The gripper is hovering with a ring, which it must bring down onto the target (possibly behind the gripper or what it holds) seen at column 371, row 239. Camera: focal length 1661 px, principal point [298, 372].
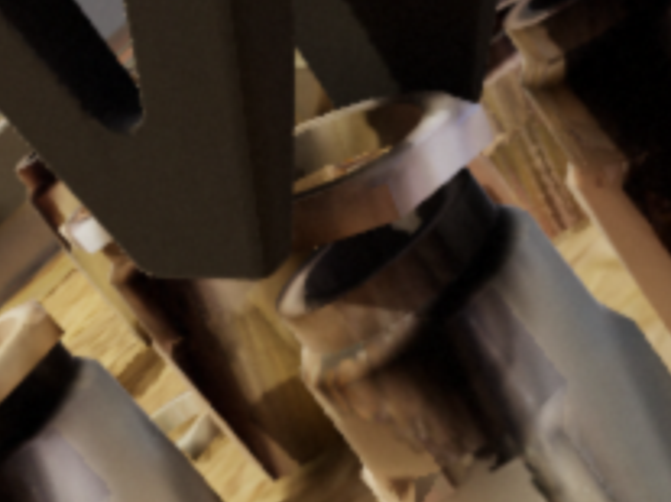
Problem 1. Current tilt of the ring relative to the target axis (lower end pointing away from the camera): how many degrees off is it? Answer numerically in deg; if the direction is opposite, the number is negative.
+3
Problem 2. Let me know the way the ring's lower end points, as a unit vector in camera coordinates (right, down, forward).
[0.37, 0.86, 0.36]
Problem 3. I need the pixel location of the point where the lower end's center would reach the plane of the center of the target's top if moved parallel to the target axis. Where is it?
[371, 240]
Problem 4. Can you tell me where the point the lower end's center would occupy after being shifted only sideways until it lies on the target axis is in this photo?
[335, 192]
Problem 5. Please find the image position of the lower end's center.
[336, 193]
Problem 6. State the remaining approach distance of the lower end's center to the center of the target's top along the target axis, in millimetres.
5.3 mm
